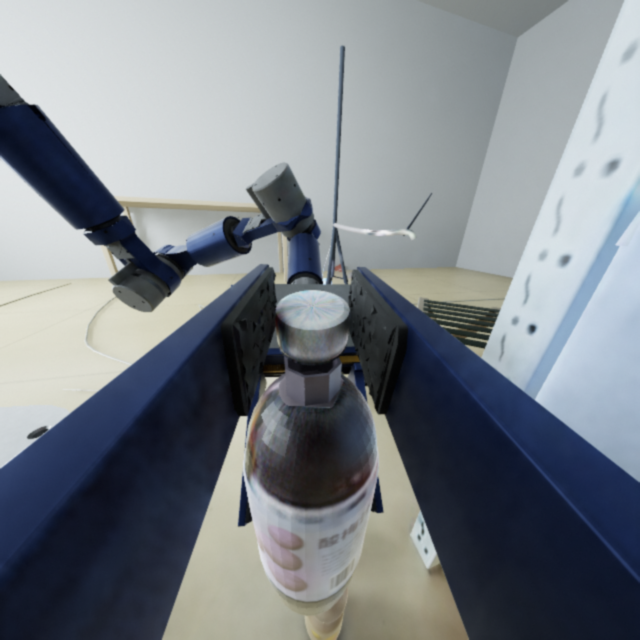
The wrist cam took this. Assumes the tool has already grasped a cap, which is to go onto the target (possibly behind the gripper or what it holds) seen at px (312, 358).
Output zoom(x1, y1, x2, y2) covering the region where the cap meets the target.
zoom(230, 280, 370, 420)
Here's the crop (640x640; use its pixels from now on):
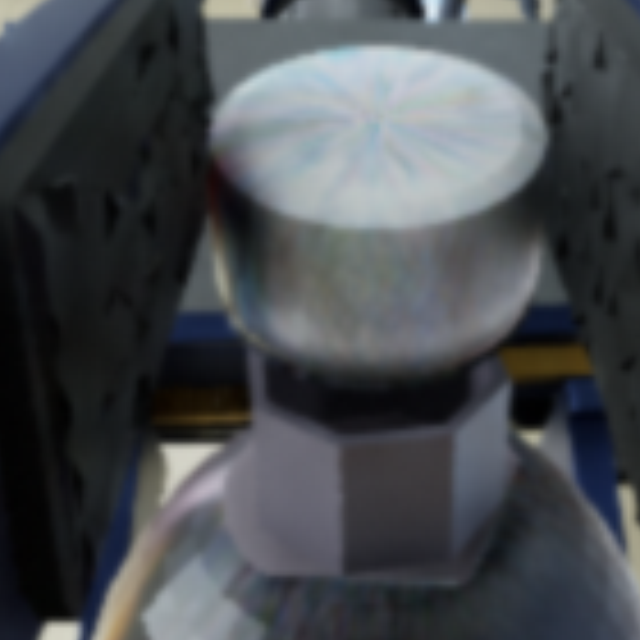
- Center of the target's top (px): (375, 360)
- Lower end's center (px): (377, 271)
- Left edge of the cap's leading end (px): (219, 271)
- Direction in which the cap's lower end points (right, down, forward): [-0.02, 0.81, 0.58]
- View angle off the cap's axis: 49 degrees
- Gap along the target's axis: 6.8 mm
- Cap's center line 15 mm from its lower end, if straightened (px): (378, 132)
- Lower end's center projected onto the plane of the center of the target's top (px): (377, 328)

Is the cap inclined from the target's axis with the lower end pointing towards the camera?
No

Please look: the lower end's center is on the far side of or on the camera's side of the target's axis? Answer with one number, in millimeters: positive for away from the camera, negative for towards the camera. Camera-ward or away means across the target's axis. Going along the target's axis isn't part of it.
5.9

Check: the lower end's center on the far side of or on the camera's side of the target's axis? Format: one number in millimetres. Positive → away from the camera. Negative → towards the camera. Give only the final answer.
5.9
